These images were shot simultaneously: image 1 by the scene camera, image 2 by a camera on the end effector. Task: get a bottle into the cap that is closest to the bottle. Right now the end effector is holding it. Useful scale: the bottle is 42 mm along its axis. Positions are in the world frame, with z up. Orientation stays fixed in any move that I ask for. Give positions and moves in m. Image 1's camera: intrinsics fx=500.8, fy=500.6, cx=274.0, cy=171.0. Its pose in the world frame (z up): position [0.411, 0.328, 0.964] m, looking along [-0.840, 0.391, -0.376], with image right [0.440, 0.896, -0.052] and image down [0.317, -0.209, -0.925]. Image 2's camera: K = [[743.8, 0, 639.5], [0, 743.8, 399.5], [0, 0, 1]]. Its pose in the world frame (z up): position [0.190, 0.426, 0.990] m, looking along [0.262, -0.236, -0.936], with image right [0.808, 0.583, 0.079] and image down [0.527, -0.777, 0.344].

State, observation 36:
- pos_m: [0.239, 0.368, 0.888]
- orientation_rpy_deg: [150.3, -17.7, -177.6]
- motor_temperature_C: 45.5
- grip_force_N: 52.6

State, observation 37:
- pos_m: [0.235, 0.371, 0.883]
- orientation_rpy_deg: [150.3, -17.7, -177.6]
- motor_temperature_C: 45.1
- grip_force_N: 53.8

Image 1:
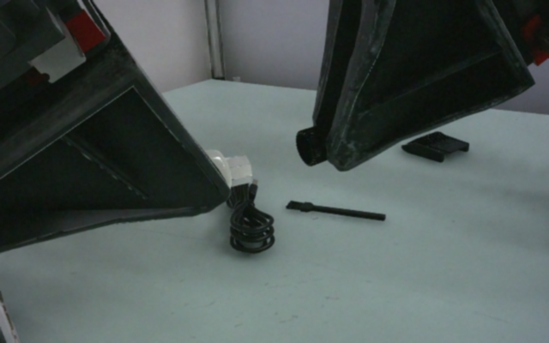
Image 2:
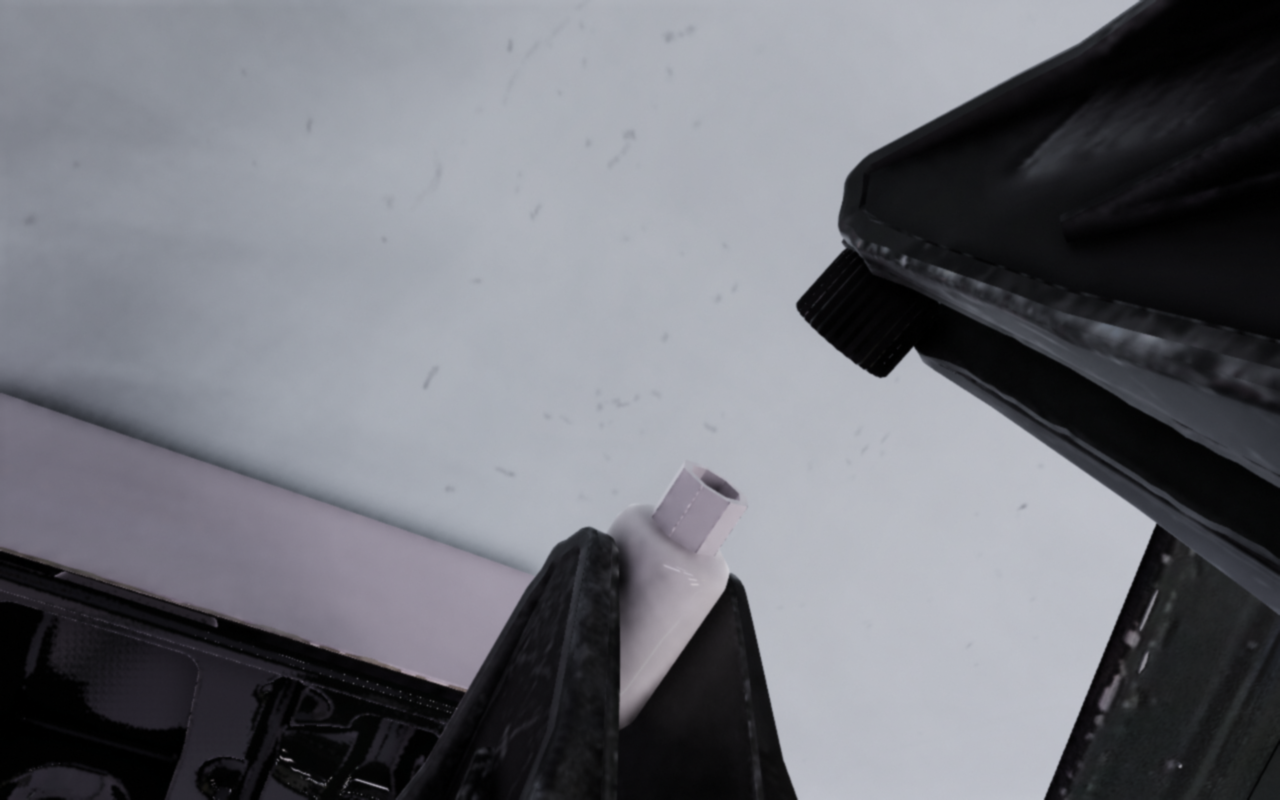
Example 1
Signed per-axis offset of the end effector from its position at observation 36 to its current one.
[-0.004, 0.003, -0.005]
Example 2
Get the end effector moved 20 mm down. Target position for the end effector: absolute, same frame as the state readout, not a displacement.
[0.235, 0.371, 0.863]
